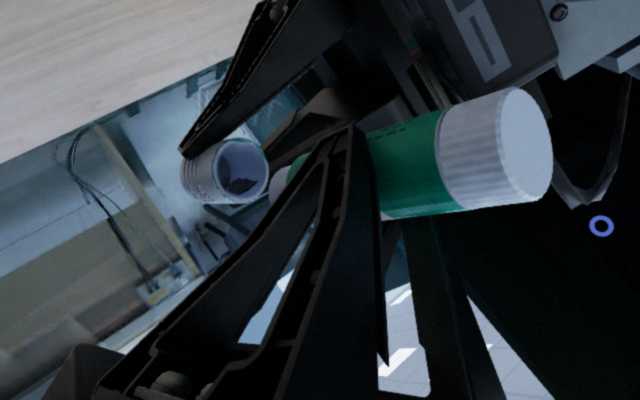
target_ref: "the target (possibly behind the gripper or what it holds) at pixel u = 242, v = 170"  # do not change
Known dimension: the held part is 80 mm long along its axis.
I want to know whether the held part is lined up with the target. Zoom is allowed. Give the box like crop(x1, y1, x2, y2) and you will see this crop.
crop(160, 10, 500, 350)
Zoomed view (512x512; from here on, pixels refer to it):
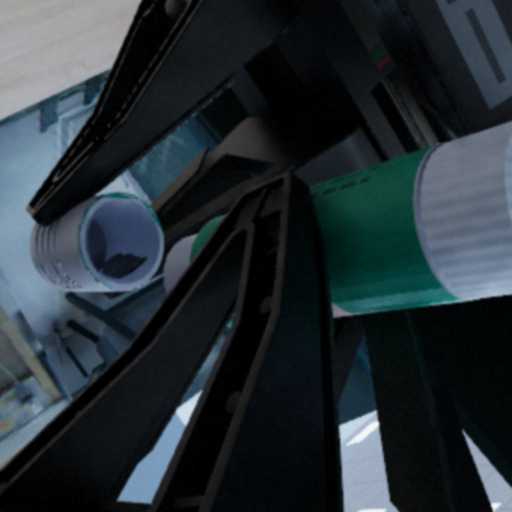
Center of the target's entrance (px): (124, 241)
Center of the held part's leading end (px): (200, 279)
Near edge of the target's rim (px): (85, 242)
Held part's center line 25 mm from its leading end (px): (276, 262)
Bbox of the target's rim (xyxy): [85, 198, 159, 284]
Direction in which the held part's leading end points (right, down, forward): [-0.64, 0.13, 0.76]
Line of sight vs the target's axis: 31°
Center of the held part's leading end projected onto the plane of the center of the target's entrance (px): (138, 280)
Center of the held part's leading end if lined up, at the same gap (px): (185, 235)
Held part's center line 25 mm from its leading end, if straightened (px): (278, 278)
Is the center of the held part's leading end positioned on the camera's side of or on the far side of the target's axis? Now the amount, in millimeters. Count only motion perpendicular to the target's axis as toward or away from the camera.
4 mm to the far side
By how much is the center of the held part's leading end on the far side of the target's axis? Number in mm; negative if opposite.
4
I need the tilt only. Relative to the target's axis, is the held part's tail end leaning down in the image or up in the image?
Up
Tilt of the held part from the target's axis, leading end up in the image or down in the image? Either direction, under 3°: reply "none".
Down
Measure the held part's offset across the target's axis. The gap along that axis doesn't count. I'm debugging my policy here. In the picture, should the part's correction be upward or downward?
Upward
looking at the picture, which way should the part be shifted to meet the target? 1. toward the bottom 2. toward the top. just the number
2
